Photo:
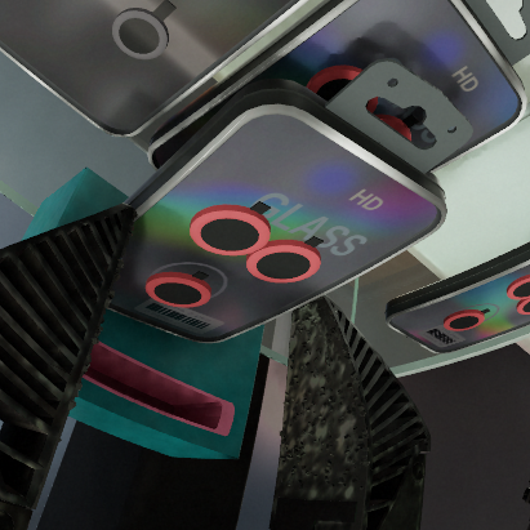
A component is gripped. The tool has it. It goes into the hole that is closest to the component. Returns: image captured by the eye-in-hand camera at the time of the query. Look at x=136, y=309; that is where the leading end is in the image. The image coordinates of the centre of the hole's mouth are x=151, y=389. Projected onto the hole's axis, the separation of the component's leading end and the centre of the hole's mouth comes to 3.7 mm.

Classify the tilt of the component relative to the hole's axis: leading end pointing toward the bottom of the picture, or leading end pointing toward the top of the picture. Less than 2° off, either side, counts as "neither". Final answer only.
down
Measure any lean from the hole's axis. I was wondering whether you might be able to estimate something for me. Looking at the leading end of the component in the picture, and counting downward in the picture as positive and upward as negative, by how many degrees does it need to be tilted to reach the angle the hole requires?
-7°
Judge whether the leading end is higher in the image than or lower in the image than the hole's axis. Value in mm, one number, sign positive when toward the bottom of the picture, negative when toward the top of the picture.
-25.6
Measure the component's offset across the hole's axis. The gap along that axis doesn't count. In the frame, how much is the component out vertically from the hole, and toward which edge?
25.6 mm, toward the top edge
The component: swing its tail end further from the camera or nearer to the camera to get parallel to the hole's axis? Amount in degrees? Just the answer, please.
further, 3°
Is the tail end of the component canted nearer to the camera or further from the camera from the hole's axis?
nearer
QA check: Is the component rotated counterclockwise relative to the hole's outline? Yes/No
Yes
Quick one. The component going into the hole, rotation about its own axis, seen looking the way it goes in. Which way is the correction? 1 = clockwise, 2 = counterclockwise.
1
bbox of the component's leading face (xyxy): [65, 270, 200, 341]
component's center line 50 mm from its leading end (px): x=240, y=246
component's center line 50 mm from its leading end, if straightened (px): x=256, y=268
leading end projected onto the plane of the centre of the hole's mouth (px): x=129, y=311
